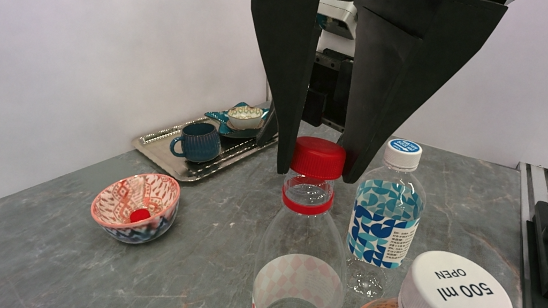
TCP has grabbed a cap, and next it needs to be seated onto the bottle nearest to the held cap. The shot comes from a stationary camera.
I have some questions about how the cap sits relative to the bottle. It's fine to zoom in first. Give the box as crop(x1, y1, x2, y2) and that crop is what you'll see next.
crop(260, 120, 370, 230)
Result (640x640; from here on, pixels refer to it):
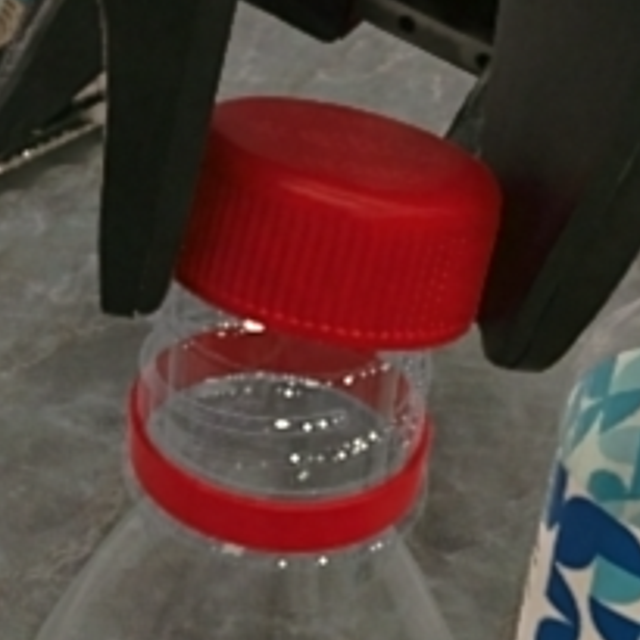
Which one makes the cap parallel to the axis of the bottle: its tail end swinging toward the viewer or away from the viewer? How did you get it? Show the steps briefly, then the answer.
If it were straight, the cap would be seen about 58° from end-on
It's seen about 69° from end-on
Its tail end leans 69 - 58 = 11° away from the viewer, so its lower end points toward the viewer
=> toward
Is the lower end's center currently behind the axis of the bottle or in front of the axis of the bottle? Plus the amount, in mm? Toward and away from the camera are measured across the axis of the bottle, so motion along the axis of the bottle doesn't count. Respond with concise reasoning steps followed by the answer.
Lower end at [312, 276], bottle at [289, 304]
Gap along the axis ≈ 4.1 mm
Pushed straight on, it lands at [308, 314]
Its miss has a component of 7.4 px toward the viewer
Scale that way ≈ 6.09 px/mm
Offset = 7.4 / 6.09 = 1.2 mm
=> in front, 1.2 mm
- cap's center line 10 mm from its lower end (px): [339, 171]
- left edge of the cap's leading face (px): [155, 239]
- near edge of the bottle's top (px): [279, 384]
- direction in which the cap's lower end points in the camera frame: [-0.17, 0.92, 0.35]
